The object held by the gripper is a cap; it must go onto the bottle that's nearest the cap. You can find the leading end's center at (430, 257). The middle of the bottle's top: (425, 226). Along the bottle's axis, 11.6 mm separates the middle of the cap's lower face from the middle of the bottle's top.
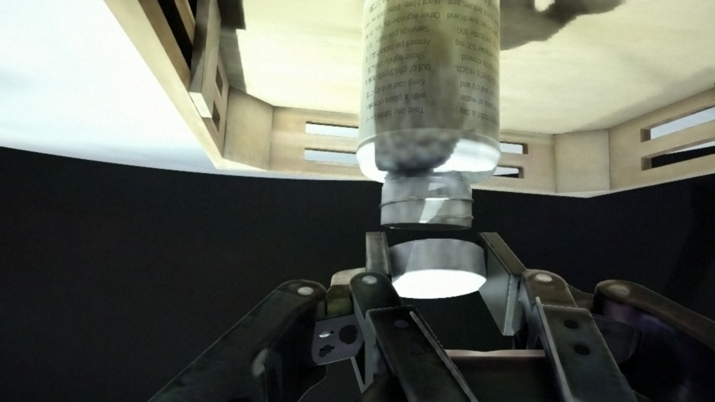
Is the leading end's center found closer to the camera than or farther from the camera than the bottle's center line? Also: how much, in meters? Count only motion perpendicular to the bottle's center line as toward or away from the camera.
Hard to tell from this view: somewhere between 0.0140 m closer and 0.0060 m farther. A closer look or another angle would help.
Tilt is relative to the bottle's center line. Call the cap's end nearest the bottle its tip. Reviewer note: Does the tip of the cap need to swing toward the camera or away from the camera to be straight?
The tip needs to swing 17.6° toward the camera.
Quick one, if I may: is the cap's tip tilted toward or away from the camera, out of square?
Away
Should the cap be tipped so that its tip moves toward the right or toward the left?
Its tip should move toward the right.
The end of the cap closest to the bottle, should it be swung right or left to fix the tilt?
It should be swung right.
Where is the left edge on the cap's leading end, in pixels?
(378, 259)
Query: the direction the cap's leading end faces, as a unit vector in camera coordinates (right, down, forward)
[0.00, -0.90, 0.44]
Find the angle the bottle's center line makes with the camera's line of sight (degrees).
85.3
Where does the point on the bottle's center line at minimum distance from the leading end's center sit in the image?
(424, 256)
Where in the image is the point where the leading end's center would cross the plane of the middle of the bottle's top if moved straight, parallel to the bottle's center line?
(431, 227)
